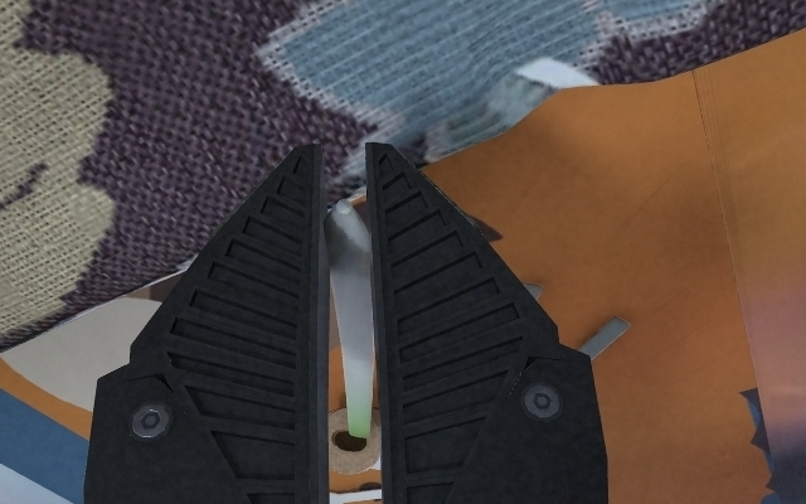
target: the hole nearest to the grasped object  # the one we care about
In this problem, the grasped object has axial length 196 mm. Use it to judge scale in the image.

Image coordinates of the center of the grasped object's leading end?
(359, 434)
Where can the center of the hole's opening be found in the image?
(349, 440)
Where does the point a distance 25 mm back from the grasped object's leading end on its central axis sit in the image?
(358, 422)
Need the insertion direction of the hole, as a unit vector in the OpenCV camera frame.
[0.00, 0.28, 0.96]
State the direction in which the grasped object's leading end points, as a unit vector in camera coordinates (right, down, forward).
[-0.04, 0.41, 0.91]
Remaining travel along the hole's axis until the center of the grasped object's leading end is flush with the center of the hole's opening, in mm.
Hard to tell when looking along the axis: probably 0 to 15 mm. A look from the side would settle it.
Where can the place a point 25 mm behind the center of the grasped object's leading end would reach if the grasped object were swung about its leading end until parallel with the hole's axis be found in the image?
(355, 431)
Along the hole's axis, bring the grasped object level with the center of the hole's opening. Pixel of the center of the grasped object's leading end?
(359, 434)
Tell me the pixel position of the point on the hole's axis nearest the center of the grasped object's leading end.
(348, 440)
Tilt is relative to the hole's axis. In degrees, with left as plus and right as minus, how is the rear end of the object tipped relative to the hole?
-2°
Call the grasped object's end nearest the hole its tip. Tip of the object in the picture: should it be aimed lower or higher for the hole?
higher
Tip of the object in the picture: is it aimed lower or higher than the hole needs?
lower
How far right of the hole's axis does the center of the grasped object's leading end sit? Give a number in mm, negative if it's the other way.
4
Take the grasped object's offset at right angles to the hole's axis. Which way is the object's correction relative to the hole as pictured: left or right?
Left
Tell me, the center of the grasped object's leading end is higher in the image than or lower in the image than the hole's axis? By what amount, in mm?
2 mm higher
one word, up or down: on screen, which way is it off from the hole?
up
